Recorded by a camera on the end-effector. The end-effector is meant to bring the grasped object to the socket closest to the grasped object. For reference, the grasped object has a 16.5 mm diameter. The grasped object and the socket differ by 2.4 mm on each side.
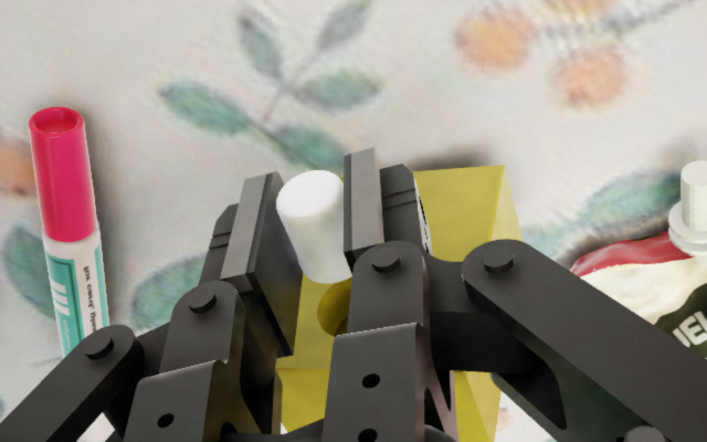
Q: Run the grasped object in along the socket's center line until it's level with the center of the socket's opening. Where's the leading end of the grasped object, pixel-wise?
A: [363, 313]

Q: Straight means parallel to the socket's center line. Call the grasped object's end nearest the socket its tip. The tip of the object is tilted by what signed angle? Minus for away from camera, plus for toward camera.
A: -3°

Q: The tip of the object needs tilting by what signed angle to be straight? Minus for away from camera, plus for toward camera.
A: +3°

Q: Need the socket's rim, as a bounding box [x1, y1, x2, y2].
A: [317, 270, 401, 339]

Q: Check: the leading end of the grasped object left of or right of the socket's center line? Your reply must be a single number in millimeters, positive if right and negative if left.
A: 0

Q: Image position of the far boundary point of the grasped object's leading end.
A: [325, 232]

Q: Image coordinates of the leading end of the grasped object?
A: [336, 254]

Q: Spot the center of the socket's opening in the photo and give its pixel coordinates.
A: [358, 303]

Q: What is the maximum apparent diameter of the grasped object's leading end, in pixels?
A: 75 px

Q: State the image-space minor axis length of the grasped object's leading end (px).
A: 52 px

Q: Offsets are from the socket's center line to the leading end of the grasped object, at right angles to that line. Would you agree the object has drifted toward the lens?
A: Yes

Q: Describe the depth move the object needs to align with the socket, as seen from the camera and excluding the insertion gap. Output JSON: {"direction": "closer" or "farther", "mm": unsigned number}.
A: {"direction": "farther", "mm": 4}

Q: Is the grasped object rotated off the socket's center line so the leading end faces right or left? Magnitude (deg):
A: 0 degrees

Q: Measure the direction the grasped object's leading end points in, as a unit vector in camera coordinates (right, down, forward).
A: [0.28, 0.68, 0.67]

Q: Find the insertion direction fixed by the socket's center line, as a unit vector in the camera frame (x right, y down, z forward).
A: [0.31, 0.71, 0.63]

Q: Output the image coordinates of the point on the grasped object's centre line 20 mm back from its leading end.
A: [307, 190]

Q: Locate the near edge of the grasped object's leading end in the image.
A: [348, 279]

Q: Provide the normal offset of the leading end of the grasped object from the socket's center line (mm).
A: 4 mm
